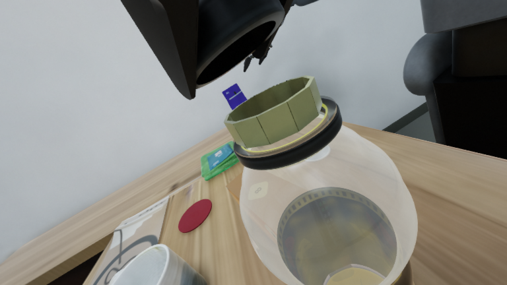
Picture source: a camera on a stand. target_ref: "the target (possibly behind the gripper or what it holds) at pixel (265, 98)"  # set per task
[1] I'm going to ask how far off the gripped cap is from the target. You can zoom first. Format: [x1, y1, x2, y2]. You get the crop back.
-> [150, 0, 380, 230]
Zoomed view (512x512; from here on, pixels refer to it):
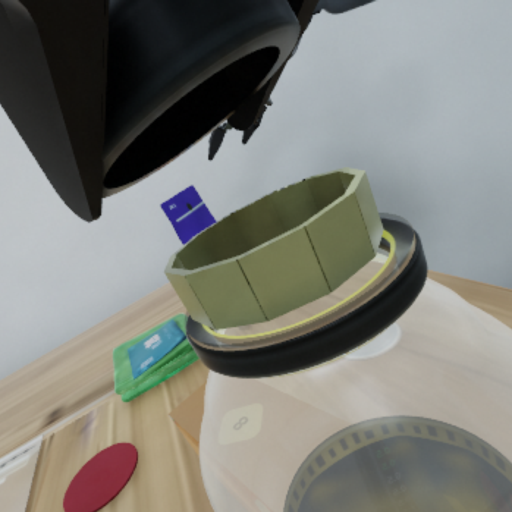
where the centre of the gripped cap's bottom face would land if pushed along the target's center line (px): (236, 222)
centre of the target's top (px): (257, 218)
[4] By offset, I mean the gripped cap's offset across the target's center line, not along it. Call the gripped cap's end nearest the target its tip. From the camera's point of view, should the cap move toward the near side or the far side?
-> Toward the near side.
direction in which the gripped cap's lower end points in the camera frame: [0.57, 0.78, 0.27]
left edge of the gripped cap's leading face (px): (93, 201)
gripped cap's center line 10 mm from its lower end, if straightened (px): (157, 58)
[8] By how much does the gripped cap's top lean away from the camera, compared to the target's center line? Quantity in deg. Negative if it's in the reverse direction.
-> 6
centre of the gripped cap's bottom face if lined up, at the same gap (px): (208, 112)
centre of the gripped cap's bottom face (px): (189, 126)
